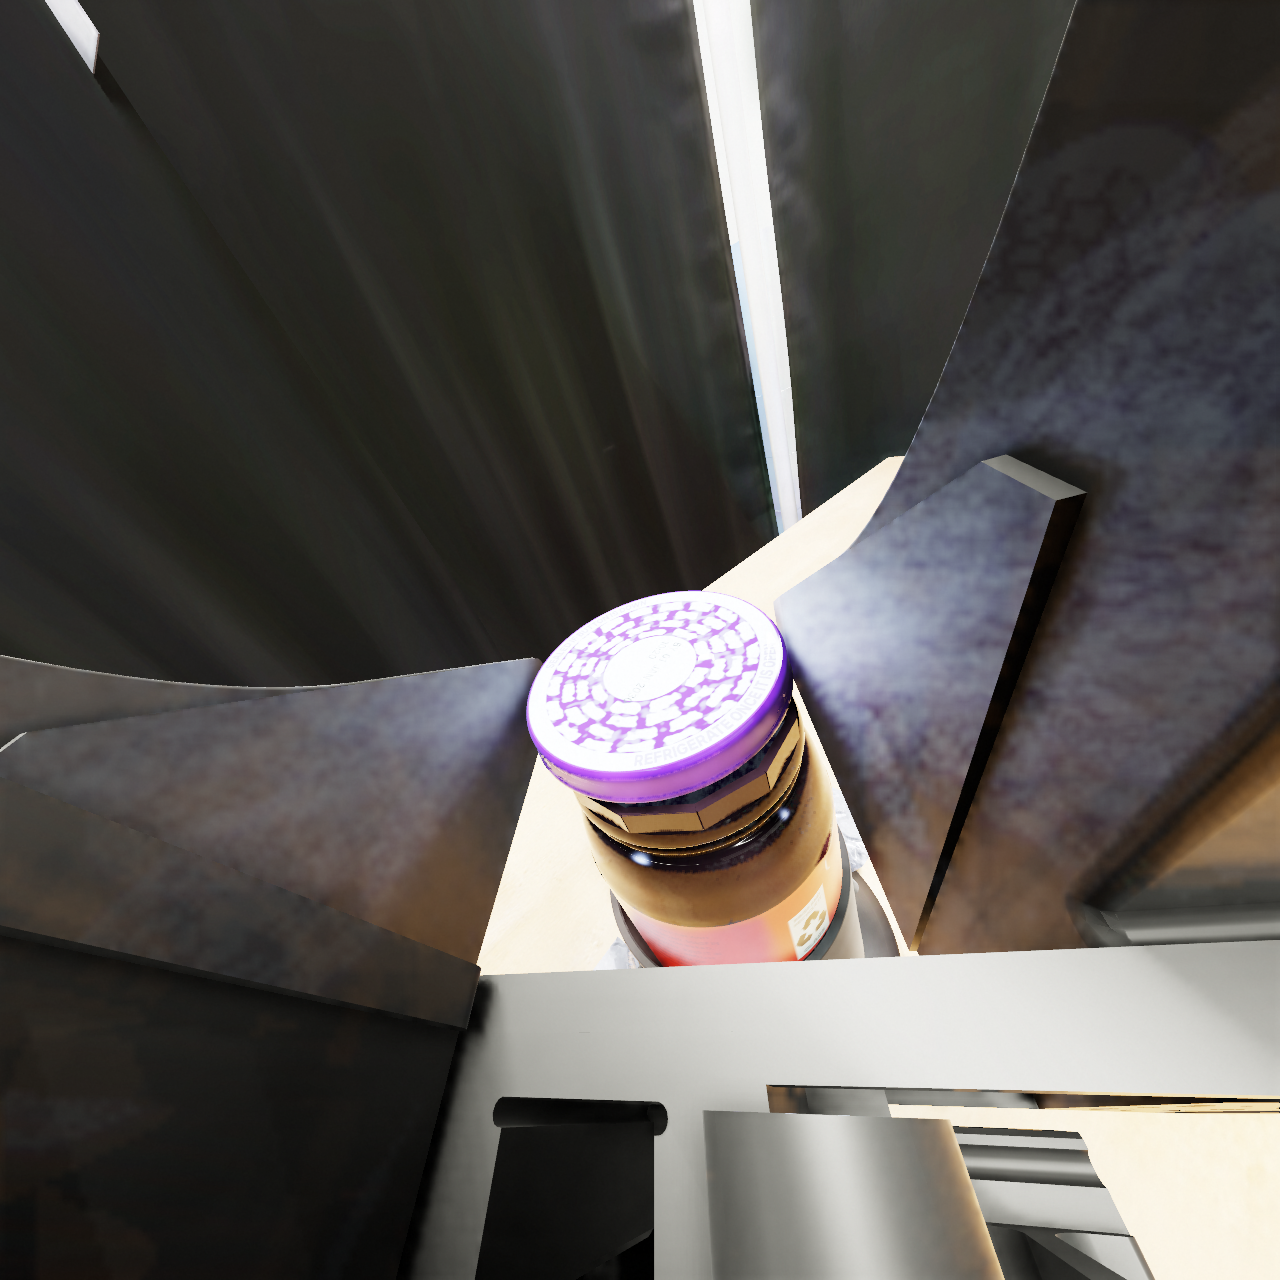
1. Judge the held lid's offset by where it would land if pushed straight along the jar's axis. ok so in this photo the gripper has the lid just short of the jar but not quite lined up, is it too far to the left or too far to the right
too far to the left
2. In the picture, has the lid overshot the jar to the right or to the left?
It has overshot to the left.
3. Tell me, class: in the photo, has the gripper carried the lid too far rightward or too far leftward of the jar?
It has carried it too far leftward.
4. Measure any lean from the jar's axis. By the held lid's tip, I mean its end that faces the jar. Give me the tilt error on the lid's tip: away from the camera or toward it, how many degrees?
Away from the camera, 3°
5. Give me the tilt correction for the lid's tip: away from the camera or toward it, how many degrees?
Toward the camera, 3°
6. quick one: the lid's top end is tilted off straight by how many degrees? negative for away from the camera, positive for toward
+3°
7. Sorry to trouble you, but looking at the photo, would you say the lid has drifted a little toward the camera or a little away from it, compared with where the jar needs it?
away
